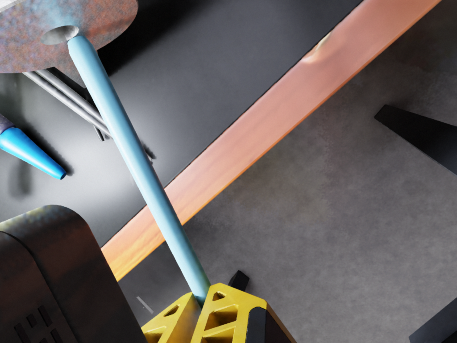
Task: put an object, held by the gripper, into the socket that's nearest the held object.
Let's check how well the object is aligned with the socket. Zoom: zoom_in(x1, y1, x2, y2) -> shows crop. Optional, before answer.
zoom_in(20, 10, 130, 120)
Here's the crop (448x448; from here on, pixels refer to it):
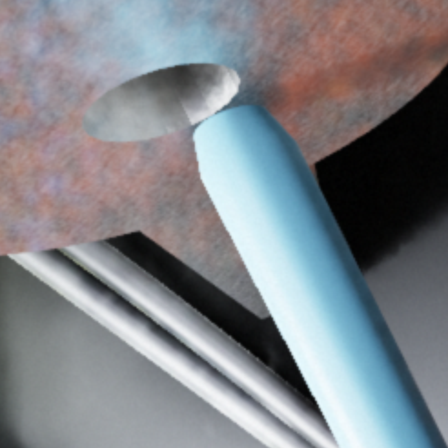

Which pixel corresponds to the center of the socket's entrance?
(162, 103)

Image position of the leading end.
(231, 124)

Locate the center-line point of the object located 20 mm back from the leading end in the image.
(333, 327)

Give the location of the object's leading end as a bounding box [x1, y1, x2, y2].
[189, 102, 271, 145]

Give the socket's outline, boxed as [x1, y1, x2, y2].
[82, 63, 240, 141]

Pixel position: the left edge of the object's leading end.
(189, 139)

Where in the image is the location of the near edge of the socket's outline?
(145, 73)

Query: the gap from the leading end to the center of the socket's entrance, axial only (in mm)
1 mm

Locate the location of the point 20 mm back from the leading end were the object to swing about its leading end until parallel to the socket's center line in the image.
(331, 328)

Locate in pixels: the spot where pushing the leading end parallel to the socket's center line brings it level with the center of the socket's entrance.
(226, 114)

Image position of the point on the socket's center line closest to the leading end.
(167, 113)

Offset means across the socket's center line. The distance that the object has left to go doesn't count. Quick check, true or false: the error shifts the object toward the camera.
False

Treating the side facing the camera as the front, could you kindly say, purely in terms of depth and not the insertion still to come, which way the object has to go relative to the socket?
Toward the front
